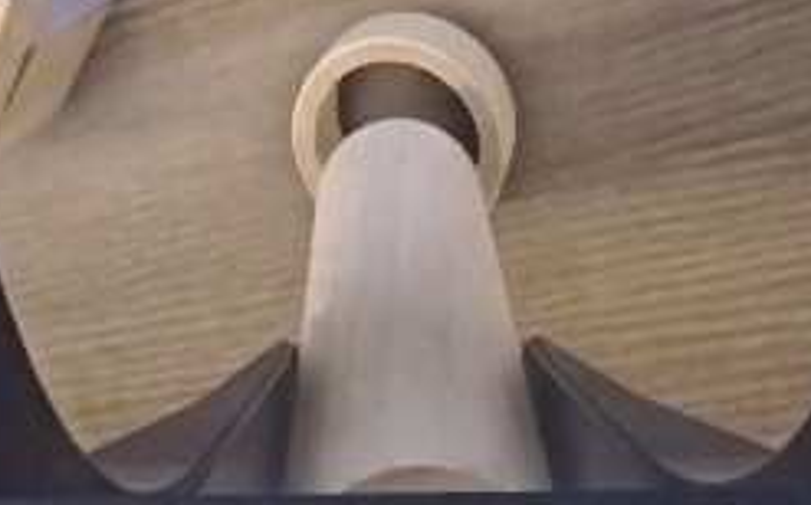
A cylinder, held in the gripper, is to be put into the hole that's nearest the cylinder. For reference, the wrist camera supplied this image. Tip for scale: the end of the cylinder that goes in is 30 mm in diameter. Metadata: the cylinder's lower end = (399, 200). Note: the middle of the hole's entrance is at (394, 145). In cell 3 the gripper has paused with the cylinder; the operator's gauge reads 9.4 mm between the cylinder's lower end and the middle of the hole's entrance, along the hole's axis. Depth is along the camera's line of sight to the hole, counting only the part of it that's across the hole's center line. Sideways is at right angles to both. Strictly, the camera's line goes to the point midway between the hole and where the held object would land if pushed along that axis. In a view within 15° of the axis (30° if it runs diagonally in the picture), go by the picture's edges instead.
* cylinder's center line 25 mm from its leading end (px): (403, 270)
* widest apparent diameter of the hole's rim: 180 px
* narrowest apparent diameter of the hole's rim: 158 px
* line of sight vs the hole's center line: 29°
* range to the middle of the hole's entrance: 22.1 cm
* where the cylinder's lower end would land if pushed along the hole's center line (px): (411, 175)
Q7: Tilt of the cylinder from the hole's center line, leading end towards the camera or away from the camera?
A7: away
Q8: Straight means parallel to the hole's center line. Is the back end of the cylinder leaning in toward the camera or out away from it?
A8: toward
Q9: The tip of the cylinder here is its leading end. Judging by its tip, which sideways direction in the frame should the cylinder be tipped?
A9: Right
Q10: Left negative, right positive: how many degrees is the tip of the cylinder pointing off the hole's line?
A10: -12°
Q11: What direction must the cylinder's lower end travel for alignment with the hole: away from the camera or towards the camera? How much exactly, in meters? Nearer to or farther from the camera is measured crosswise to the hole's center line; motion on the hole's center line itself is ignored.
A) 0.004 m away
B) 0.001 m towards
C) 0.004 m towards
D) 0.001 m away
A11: C
